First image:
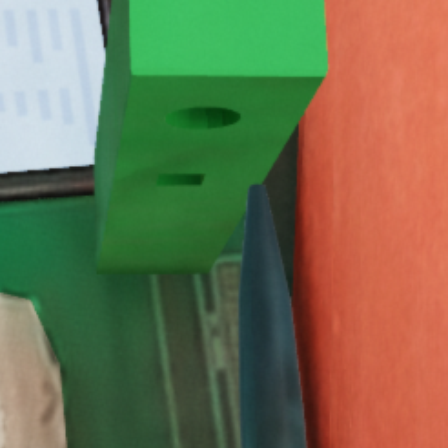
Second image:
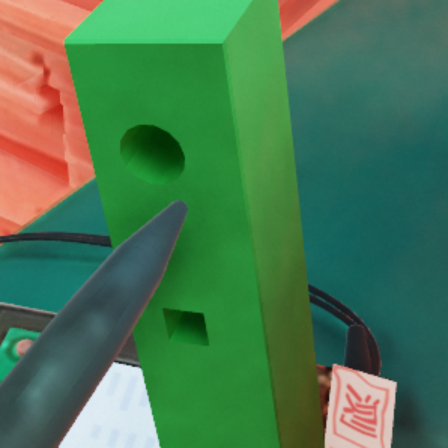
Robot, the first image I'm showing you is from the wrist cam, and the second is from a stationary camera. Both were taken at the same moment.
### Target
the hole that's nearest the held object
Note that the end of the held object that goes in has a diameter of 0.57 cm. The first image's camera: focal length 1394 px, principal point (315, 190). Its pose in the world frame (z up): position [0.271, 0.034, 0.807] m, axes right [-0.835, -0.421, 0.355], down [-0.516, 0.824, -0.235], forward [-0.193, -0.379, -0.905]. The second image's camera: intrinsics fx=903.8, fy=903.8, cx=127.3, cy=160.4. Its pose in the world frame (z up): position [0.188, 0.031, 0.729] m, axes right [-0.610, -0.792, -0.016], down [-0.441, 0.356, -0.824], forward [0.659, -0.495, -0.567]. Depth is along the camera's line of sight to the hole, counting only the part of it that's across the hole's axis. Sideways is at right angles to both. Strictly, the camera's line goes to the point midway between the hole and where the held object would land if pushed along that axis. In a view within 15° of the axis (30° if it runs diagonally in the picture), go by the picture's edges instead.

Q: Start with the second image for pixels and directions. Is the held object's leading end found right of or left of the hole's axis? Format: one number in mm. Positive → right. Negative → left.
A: 5.9
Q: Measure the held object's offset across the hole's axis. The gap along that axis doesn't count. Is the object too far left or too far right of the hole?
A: right
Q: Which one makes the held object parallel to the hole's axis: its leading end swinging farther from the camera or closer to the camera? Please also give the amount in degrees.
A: 5° closer
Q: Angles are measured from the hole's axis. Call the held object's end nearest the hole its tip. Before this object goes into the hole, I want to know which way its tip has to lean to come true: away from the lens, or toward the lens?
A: Toward the lens
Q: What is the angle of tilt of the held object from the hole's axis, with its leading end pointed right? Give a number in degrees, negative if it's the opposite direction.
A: 3
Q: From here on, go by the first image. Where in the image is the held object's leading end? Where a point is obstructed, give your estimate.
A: (256, 185)
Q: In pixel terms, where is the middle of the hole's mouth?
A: (202, 118)
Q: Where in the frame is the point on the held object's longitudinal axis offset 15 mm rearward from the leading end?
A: (265, 321)
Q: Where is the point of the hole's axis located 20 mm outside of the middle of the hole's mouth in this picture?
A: (209, 304)
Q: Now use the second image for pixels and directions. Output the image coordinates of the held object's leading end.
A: (181, 206)
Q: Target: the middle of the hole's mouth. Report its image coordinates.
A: (151, 155)
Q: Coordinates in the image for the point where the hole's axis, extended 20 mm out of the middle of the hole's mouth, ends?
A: (80, 259)
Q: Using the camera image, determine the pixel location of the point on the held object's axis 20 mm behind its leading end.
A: (105, 309)
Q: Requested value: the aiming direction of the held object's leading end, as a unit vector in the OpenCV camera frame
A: [0.40, -0.44, 0.81]
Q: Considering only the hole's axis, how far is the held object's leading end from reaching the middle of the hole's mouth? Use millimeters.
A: 6.9 mm
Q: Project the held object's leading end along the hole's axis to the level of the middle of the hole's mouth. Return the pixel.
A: (201, 172)
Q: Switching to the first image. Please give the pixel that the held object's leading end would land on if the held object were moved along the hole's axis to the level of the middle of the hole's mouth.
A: (254, 123)
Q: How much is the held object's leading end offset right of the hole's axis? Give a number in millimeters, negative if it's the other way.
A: 5.5
